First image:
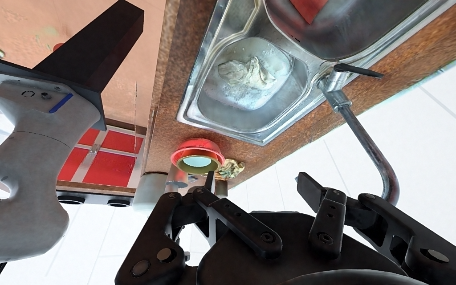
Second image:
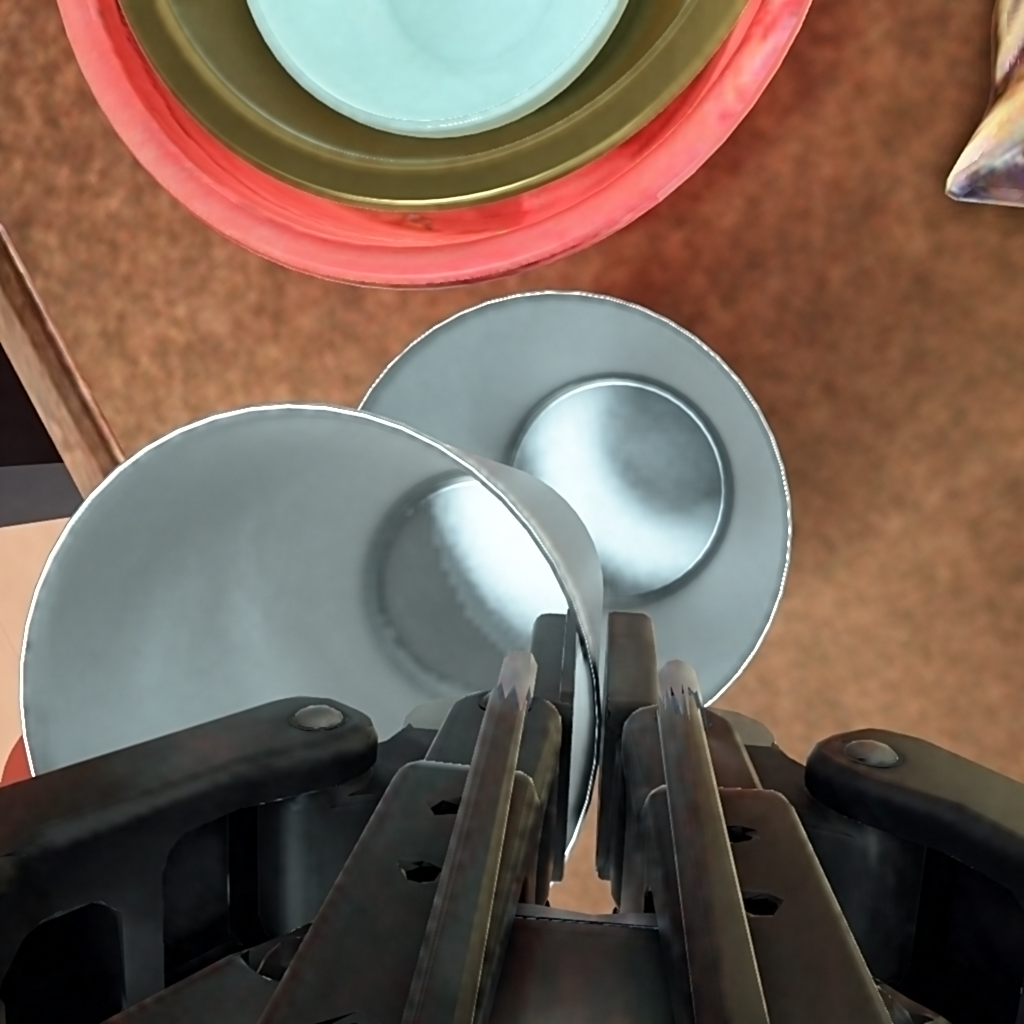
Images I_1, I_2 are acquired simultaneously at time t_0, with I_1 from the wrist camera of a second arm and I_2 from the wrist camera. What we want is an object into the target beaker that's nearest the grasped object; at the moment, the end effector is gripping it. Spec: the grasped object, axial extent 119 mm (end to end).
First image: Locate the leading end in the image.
x=172, y=185

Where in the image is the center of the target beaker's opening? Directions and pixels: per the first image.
x=176, y=184

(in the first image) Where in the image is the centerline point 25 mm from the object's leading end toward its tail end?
x=171, y=190

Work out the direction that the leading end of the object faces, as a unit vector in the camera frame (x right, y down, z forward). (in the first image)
[-0.07, -0.84, 0.54]

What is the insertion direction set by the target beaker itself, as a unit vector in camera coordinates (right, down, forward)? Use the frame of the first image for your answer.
[-0.03, -0.83, 0.56]

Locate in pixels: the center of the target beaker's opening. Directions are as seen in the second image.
x=549, y=528

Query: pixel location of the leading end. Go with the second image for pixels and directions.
x=481, y=585

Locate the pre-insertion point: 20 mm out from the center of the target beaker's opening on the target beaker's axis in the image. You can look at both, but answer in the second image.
x=533, y=537

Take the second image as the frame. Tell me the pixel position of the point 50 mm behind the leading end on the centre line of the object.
x=428, y=620

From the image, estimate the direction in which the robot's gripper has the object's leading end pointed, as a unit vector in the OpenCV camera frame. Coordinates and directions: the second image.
[0.18, -0.07, 0.98]

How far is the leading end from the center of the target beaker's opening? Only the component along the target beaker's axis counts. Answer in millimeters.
5.6 mm

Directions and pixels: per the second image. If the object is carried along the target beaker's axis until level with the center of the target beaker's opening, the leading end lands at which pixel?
x=487, y=581

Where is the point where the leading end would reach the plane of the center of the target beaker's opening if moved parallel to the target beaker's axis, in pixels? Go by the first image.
x=172, y=184
